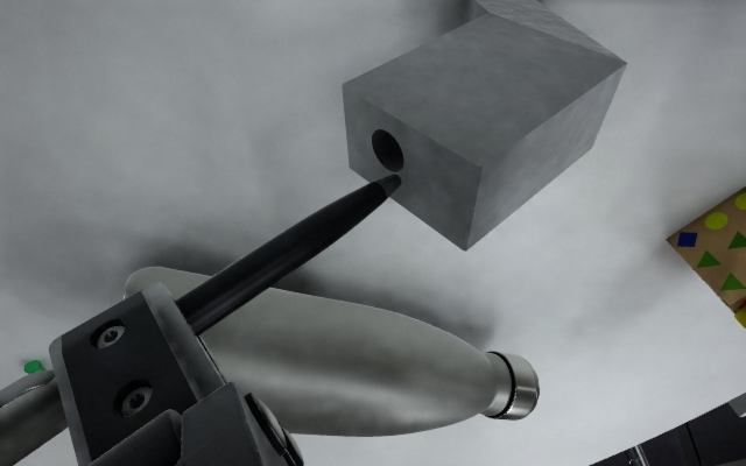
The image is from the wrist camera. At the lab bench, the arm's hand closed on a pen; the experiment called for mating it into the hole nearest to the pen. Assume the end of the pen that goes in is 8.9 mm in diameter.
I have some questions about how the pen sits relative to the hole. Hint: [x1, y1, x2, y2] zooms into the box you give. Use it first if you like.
[320, 100, 480, 260]
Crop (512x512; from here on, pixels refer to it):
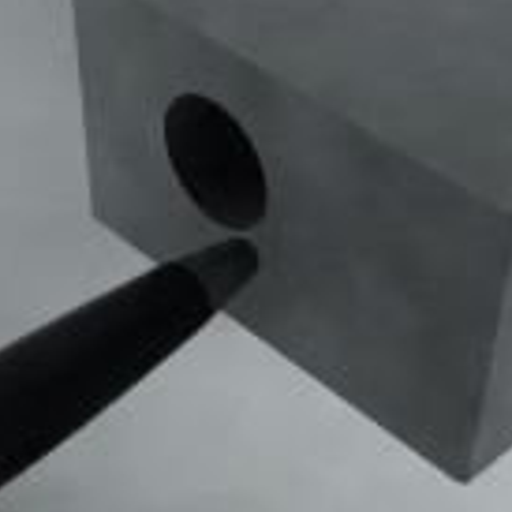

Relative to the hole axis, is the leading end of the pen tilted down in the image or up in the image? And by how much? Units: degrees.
0°

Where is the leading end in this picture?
[248, 252]

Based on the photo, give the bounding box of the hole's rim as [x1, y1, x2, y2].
[163, 93, 267, 230]

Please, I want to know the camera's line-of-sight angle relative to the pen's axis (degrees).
59°

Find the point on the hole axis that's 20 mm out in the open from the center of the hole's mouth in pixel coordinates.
[22, 279]

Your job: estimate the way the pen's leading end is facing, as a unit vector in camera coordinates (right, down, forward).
[0.74, -0.52, 0.42]

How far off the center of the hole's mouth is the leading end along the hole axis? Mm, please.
2 mm

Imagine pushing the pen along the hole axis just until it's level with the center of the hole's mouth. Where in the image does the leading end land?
[266, 241]

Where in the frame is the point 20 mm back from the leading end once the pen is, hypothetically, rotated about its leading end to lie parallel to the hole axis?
[58, 375]
